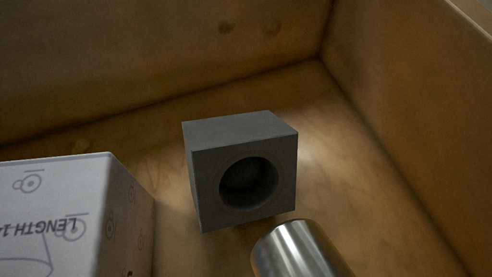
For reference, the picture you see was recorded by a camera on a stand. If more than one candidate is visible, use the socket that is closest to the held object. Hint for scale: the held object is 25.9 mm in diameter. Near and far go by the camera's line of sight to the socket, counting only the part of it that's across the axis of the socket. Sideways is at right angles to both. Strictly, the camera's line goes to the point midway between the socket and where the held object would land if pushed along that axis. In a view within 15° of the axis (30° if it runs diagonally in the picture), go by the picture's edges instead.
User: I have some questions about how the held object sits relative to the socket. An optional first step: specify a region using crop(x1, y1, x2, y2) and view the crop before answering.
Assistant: crop(170, 57, 390, 277)
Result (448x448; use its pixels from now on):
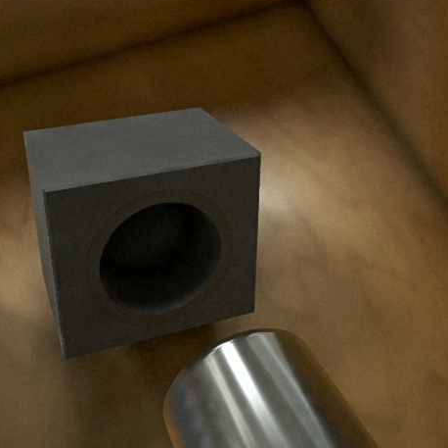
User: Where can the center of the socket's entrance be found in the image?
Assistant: (162,260)
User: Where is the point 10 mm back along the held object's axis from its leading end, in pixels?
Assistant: (264,435)
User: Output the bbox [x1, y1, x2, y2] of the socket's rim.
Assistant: [99, 202, 221, 314]
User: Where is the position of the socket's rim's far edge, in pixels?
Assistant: (188,302)
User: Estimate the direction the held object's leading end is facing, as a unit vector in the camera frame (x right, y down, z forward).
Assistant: [-0.33, -0.52, 0.79]
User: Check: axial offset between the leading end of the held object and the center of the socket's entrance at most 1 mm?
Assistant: No
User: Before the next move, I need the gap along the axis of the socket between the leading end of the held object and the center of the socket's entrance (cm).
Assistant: 3.17 cm
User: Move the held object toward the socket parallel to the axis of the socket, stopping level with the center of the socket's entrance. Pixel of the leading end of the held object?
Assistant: (169,274)
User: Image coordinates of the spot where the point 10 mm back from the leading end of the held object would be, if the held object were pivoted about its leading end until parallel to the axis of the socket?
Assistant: (264,427)
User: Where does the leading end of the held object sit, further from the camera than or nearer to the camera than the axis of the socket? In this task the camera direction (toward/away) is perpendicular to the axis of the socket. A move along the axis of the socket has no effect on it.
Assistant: Further
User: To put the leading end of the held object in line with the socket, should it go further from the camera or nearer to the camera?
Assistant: Nearer
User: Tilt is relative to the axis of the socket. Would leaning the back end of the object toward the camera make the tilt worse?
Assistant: No
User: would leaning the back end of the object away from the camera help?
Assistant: no
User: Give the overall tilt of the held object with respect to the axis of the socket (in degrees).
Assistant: 10°
